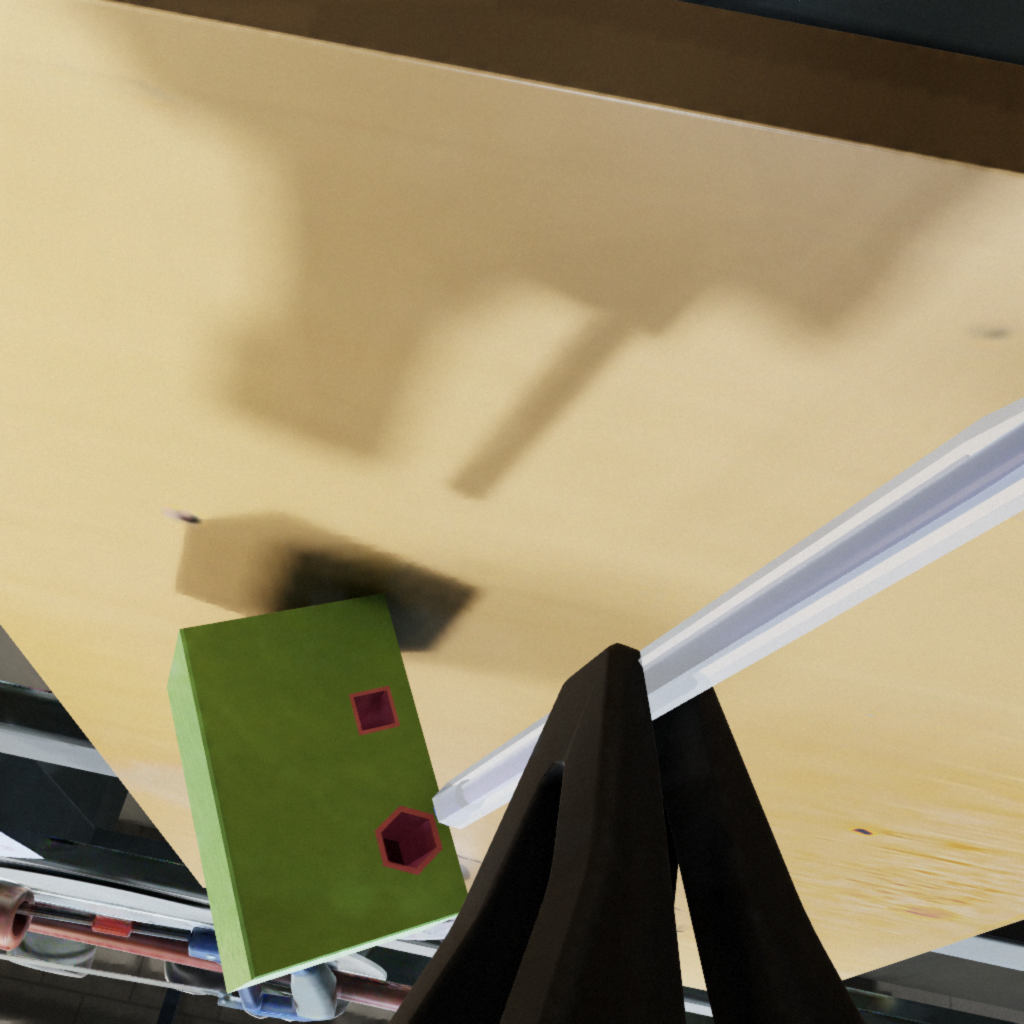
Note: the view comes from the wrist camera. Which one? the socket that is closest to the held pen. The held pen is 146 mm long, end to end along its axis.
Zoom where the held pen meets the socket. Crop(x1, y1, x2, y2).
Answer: crop(320, 690, 540, 910)
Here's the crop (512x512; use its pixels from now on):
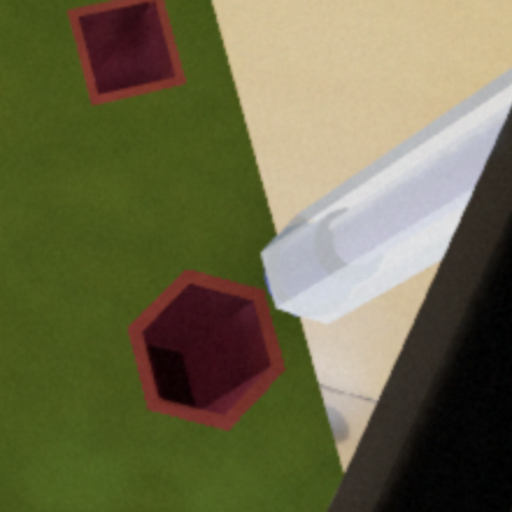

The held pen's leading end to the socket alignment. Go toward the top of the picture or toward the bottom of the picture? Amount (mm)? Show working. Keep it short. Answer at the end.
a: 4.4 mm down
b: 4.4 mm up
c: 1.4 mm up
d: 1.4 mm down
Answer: Leading end at [306, 279], socket at [206, 348]
Gap along the axis ≈ 36.1 mm
Pushed straight in, it lands at [185, 364]
Its miss has a component of 17.2 px toward the bottom of the picture
Scale that way ≈ 11.95 px/mm
Offset = 17.2 / 11.95 = 1.4 mm
So: c

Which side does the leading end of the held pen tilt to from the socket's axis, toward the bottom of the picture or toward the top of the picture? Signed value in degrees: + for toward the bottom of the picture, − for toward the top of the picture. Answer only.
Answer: 1

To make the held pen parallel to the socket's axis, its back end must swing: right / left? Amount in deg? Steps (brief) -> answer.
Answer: Leading end at [306, 279]
30 mm back along its center line: [472, 175]
If it were straight, that would be at [440, 183]
The difference has a component of 32.8 px right
At about 14.74 px/mm, that's 32.8 / 14.74 = 2.2 mm
Its back end leans asin(2.2 / 30) = 4° that way, so its leading end points left
So: Left, 4°

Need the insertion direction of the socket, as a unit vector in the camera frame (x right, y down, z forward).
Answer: [-0.33, 0.44, 0.84]

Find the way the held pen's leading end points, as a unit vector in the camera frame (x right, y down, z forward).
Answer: [-0.40, 0.44, 0.80]
